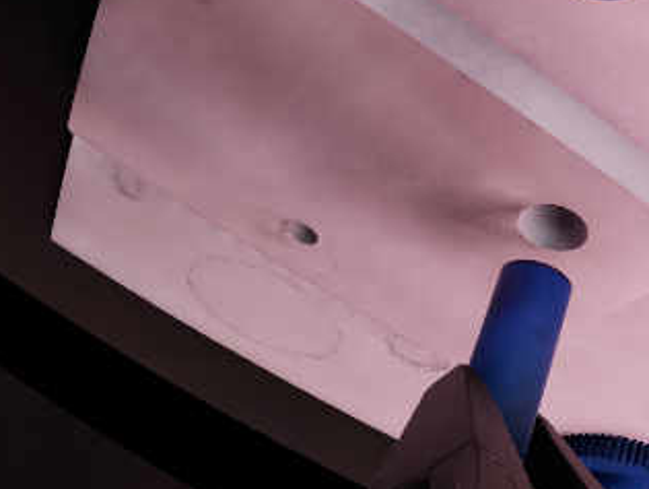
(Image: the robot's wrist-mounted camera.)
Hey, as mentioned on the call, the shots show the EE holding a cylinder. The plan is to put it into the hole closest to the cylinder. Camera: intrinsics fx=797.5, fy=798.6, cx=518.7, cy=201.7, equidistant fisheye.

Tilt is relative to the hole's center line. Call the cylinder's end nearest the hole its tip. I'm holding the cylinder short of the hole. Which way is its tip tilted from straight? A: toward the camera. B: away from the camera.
A
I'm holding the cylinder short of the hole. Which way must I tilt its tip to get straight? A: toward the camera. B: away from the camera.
B
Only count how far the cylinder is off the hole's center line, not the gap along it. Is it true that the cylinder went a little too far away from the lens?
No
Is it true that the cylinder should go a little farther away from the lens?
Yes
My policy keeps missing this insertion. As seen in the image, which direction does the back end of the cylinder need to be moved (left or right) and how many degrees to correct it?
Right, 2 degrees
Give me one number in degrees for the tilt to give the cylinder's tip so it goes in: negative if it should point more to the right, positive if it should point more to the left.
+2°
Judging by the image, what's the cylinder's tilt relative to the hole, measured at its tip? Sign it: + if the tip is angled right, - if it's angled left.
2°
